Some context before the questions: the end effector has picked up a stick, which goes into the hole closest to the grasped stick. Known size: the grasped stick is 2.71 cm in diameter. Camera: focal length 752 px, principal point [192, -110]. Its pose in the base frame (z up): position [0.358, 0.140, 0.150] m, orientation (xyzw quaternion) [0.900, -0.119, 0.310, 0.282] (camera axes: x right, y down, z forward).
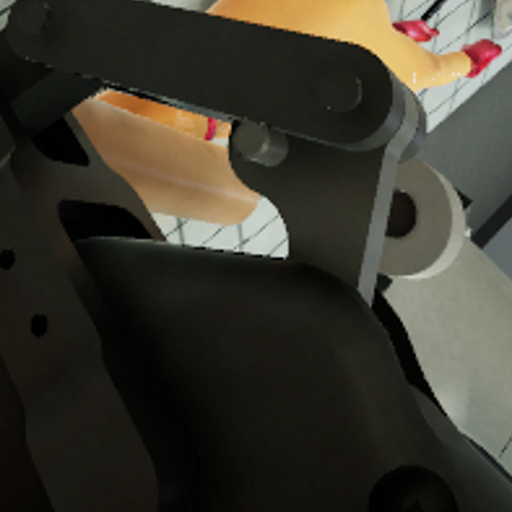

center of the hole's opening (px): [393, 212]
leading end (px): [229, 188]
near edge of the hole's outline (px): [416, 219]
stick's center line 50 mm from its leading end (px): [168, 171]
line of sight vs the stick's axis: 25°
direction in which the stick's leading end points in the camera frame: [0.45, 0.42, 0.78]
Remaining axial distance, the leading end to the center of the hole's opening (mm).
Unclear at this size: probably 228 to 283 mm. A closer look would help.
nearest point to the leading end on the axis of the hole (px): [223, 153]
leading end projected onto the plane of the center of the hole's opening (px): [400, 235]
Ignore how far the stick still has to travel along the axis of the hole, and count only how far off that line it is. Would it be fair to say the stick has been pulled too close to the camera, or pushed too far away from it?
pulled
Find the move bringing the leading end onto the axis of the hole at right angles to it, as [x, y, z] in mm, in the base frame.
[6.2, 4.6, -11.0]
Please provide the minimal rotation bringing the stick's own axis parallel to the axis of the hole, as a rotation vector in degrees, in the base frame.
[-2, -1, 1]
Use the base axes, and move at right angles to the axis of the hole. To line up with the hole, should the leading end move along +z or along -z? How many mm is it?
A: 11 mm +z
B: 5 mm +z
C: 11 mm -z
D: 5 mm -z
C
